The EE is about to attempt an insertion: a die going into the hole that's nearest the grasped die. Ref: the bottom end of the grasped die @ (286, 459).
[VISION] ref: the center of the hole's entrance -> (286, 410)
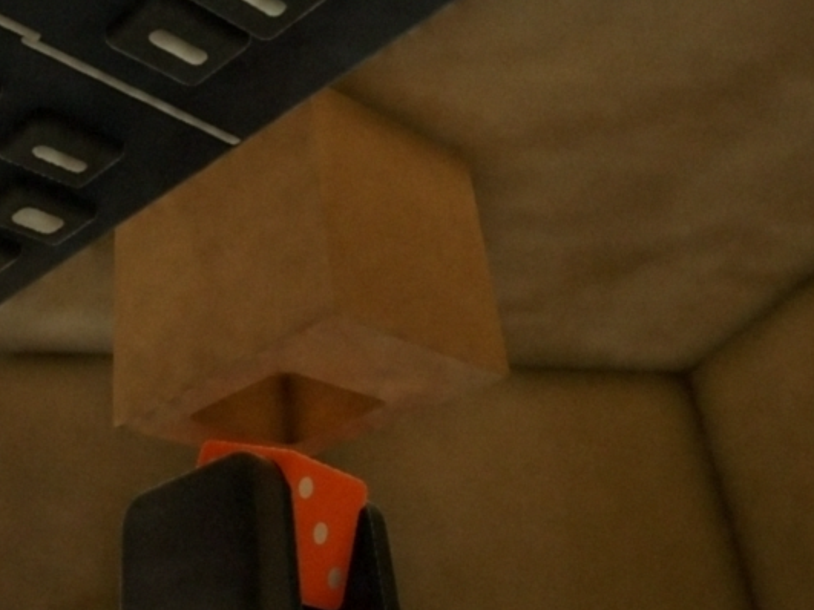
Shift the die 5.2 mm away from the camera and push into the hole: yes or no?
No. That move goes the wrong way. Swing the die's rear end 18° right and 11° towards the camera, pivoting on its leading end. Turn it 7° counterclockwise, as seen from its rear end. Shift the die 5.2 mm towards the camera. Then push it straight in.
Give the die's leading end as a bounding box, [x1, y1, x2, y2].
[199, 436, 373, 483]
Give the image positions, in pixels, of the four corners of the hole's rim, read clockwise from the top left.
(182, 418), (282, 369), (392, 402), (290, 446)
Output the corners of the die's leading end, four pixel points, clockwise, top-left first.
(199, 436), (293, 447), (373, 483), (280, 469)
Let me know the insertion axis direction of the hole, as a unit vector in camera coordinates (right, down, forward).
[-0.05, -0.84, 0.54]
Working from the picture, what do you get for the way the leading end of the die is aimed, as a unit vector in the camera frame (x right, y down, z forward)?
[0.25, -0.90, 0.35]
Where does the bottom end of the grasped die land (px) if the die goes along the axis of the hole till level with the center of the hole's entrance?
(283, 426)
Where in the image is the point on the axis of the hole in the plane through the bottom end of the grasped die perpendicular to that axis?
(289, 444)
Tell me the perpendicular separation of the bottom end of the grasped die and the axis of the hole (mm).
5.3 mm
